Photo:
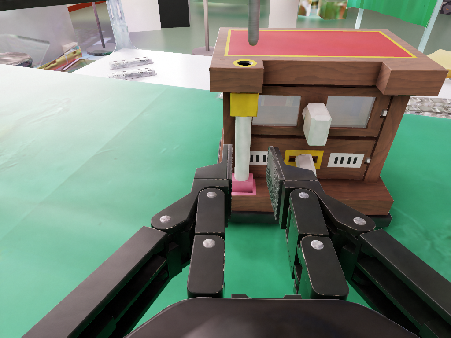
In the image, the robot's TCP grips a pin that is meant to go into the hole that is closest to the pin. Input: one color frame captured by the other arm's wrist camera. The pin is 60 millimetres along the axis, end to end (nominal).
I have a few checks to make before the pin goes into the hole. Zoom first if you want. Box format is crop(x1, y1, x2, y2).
crop(200, 0, 300, 100)
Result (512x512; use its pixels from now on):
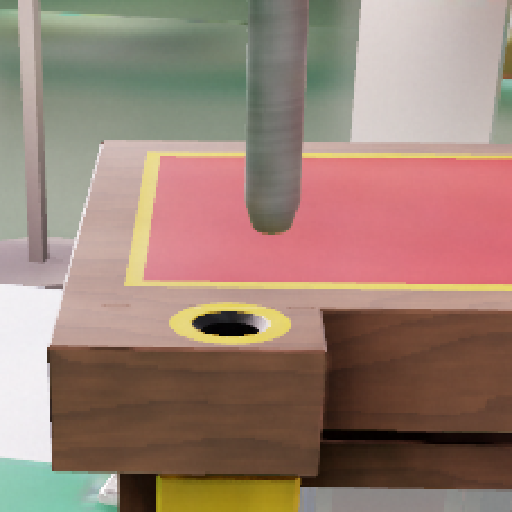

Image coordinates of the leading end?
[271, 229]

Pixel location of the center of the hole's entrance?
[230, 323]

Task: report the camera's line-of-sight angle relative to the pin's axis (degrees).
73.4°

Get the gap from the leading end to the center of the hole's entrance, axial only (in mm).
8.1 mm

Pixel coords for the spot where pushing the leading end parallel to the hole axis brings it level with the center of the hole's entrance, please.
[267, 306]

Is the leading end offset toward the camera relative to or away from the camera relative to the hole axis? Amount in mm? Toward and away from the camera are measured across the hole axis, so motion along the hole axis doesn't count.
Away, 5.7 mm

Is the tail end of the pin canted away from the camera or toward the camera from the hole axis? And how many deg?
Toward, 1.1°

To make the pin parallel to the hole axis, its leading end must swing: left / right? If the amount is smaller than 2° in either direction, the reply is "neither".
neither
